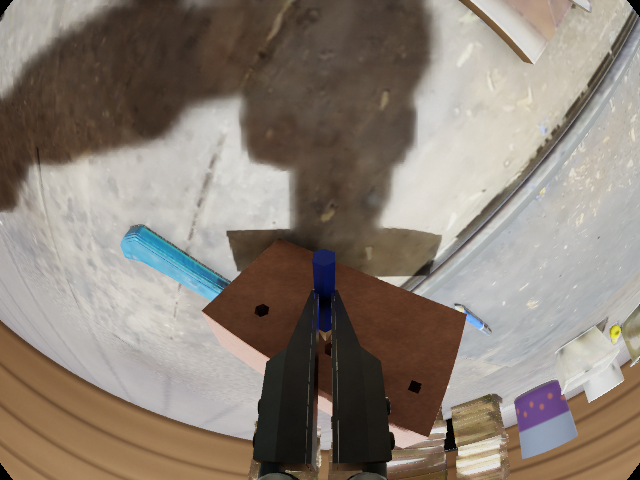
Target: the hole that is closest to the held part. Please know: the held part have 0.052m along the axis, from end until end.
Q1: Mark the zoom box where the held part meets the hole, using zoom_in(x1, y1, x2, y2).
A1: zoom_in(290, 290, 390, 390)
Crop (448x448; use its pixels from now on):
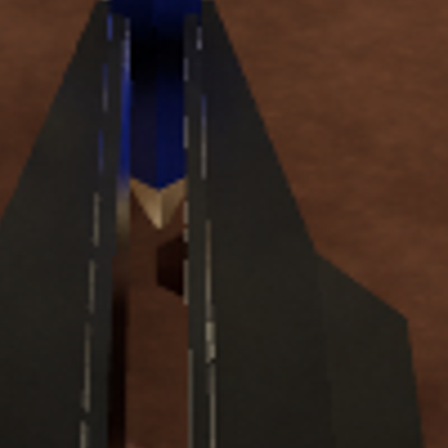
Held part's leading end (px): (160, 223)
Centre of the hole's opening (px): (190, 264)
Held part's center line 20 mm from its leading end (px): (158, 115)
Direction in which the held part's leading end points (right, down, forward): [0.03, 0.77, 0.64]
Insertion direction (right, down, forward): [0.00, 0.76, 0.65]
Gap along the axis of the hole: 13.8 mm
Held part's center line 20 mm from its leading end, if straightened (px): (163, 118)
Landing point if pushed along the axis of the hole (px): (158, 280)
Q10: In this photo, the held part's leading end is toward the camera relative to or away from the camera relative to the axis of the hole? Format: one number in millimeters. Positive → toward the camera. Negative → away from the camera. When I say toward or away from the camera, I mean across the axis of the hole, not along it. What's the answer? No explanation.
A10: +2.2
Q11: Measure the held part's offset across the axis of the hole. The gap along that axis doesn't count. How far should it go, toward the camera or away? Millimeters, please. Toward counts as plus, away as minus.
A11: -2.2 mm
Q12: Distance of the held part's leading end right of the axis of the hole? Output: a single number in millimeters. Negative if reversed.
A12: -3.4
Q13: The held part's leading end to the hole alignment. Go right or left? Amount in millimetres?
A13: 3.4 mm right
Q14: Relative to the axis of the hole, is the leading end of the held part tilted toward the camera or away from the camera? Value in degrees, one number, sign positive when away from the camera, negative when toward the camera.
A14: -1
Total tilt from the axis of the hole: 2°
